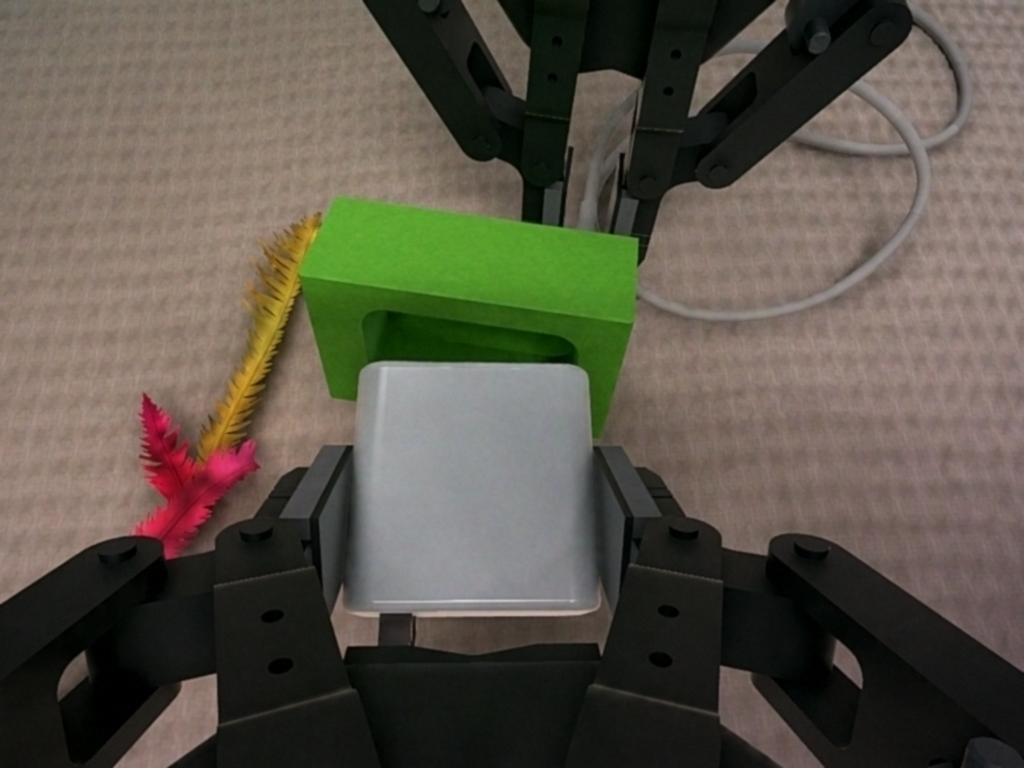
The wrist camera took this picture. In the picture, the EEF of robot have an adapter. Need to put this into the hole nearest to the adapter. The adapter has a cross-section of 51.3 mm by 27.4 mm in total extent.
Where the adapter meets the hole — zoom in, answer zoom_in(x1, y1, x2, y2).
zoom_in(310, 190, 860, 740)
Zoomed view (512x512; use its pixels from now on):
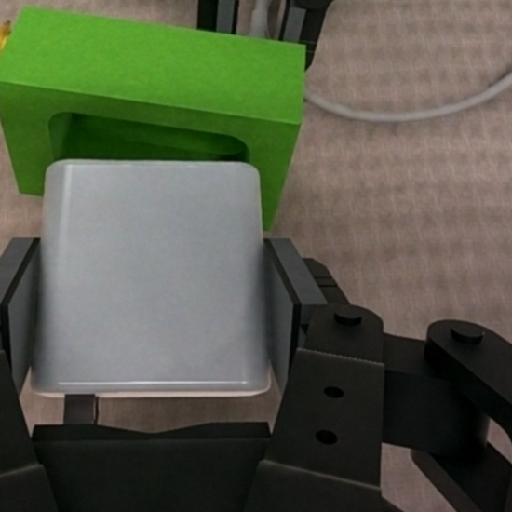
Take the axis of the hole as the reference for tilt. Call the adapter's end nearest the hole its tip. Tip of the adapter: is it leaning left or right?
Left.
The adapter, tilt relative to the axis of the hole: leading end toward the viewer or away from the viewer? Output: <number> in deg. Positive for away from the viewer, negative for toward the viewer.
-15
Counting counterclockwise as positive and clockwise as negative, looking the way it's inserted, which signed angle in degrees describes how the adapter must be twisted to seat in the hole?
2°
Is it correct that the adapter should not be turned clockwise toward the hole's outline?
Yes
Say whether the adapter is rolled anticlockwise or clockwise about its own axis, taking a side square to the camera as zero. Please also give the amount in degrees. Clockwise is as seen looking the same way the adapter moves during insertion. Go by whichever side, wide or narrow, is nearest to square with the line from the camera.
0°
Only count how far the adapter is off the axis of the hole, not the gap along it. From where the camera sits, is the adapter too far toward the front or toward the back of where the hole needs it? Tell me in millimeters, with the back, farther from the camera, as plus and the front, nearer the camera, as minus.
-5.1 mm
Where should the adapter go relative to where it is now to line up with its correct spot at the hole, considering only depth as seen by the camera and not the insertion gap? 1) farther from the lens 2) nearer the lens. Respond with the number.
1
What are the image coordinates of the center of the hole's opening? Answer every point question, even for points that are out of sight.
(148, 160)
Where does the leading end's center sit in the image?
(153, 178)
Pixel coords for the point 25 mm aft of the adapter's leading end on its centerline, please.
(152, 276)
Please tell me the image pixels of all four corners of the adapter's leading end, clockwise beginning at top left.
(42, 156), (262, 159), (245, 198), (58, 195)
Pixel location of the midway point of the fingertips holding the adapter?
(152, 281)
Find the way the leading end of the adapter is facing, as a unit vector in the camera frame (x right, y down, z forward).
[-0.01, -0.93, 0.36]
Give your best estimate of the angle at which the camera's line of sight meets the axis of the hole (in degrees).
51°
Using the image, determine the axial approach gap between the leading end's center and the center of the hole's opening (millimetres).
9.5 mm
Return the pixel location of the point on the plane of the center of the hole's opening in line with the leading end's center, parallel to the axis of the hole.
(159, 150)
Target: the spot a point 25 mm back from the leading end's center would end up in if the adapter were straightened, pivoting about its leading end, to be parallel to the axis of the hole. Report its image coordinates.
(133, 263)
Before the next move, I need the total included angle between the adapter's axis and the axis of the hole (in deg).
19°
